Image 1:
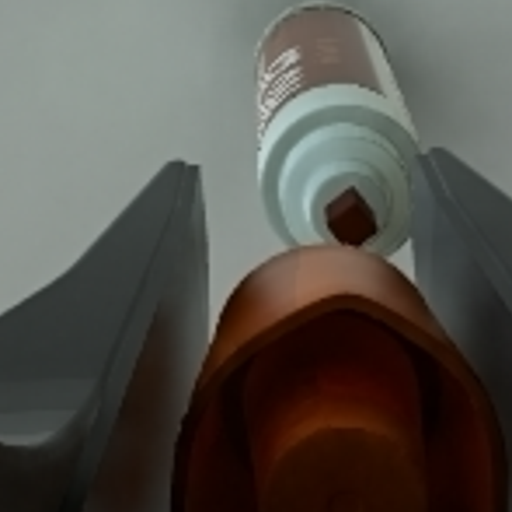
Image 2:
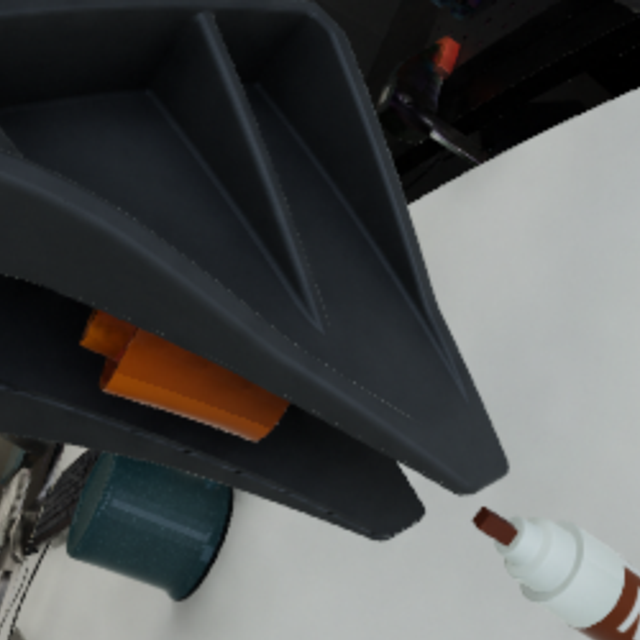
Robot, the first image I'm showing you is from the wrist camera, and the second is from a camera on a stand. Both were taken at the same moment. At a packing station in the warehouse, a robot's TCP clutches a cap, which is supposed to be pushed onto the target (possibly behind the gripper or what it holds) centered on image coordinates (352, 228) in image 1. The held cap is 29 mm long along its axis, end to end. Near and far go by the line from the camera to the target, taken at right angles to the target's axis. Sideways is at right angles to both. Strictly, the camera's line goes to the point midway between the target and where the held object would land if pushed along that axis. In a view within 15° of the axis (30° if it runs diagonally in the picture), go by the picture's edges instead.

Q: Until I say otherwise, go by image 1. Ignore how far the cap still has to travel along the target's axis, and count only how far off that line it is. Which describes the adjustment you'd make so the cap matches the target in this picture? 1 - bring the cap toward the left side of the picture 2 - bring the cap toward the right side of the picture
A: 2

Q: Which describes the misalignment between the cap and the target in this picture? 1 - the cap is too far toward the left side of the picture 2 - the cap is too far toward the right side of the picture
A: 1

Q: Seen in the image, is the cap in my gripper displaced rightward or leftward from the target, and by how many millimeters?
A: Leftward, 4 mm

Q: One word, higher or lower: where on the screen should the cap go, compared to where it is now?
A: lower

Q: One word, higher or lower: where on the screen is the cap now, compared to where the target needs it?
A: higher

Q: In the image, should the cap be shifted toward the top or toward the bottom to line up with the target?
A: Toward the bottom
